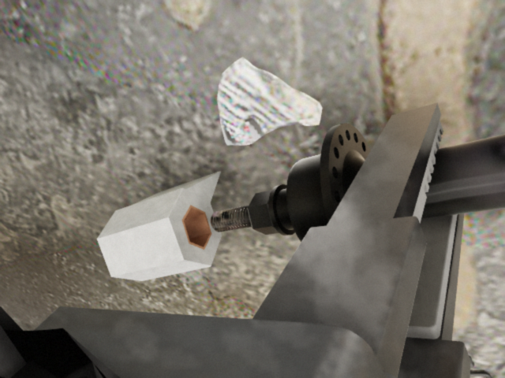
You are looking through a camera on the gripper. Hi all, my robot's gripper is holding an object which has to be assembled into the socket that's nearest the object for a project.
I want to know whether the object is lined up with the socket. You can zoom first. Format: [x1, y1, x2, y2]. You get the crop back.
[140, 130, 320, 310]
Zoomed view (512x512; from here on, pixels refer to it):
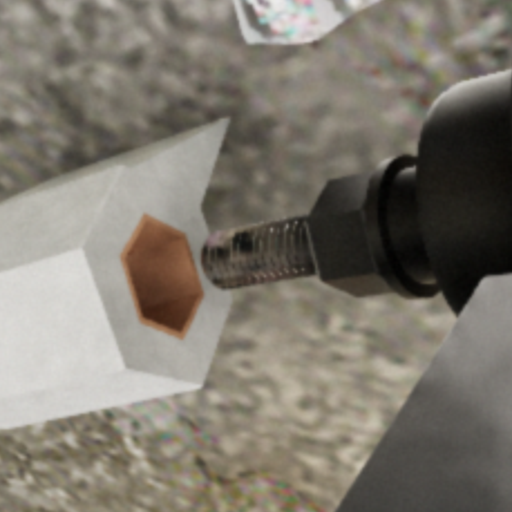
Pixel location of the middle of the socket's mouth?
x=164, y=276
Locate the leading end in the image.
x=216, y=261
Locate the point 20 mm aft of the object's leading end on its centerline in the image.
x=343, y=238
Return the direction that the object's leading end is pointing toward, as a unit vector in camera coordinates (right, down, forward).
[-0.80, 0.18, 0.57]
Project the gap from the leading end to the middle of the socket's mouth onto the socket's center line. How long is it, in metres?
0.006 m
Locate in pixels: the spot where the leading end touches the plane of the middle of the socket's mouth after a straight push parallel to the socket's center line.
x=177, y=271
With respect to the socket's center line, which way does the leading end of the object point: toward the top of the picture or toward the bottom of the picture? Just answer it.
Up
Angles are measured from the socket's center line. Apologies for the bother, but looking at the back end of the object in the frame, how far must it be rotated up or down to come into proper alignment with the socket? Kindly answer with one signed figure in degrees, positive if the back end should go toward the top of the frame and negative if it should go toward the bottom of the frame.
+4°
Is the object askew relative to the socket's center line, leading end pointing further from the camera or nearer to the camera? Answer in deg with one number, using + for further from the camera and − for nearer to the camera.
7
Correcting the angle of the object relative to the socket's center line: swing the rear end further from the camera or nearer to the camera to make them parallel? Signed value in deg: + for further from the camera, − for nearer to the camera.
7
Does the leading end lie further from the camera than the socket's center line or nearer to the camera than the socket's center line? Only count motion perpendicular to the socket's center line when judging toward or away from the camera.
Further
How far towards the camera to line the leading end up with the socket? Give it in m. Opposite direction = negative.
0.003
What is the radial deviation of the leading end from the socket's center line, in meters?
0.003
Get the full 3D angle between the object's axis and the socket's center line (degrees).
8
